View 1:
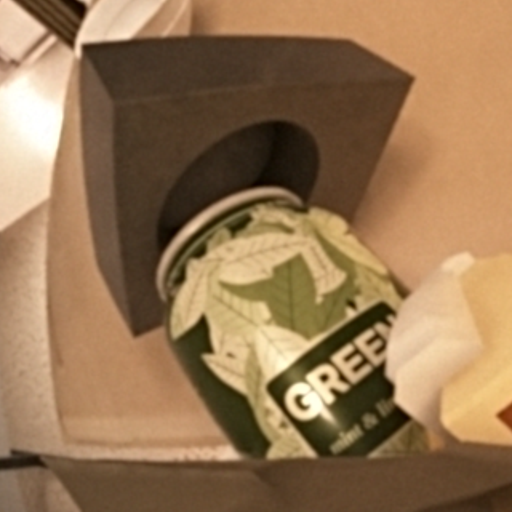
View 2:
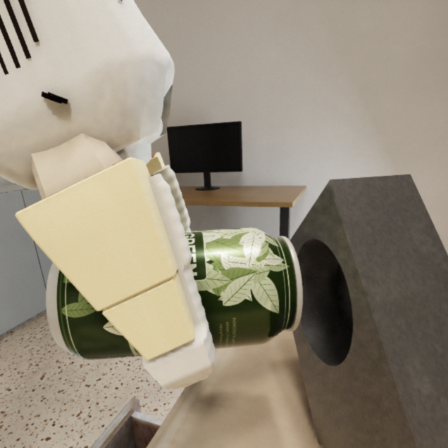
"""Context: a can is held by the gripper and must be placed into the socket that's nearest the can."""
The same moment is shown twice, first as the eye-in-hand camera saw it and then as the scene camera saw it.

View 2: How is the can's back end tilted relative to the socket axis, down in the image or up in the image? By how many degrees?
up, 2°
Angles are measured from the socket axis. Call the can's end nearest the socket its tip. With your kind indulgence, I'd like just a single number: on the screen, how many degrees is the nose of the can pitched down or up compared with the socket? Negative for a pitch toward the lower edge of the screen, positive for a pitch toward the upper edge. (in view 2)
-2°
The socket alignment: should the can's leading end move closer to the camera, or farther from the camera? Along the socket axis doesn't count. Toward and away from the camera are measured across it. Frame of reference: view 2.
closer
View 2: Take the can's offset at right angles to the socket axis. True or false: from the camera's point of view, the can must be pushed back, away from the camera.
False
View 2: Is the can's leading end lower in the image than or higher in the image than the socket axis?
higher
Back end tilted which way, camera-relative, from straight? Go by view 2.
Away from the camera.
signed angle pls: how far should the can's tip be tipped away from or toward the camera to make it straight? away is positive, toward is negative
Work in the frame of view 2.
+3°
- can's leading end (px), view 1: (233, 252)
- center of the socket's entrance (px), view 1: (245, 206)
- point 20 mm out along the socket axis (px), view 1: (279, 244)
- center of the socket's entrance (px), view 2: (317, 300)
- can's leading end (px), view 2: (286, 282)
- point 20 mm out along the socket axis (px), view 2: (283, 304)
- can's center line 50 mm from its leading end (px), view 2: (200, 289)
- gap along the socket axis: 13.8 mm
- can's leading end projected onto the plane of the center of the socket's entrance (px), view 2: (309, 280)
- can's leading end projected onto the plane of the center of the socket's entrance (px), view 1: (211, 225)
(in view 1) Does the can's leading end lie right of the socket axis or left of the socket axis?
left
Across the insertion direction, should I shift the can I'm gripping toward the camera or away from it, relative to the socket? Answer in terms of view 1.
I should shift it away from the camera.
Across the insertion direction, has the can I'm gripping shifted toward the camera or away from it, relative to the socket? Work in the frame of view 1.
It has shifted toward the camera.
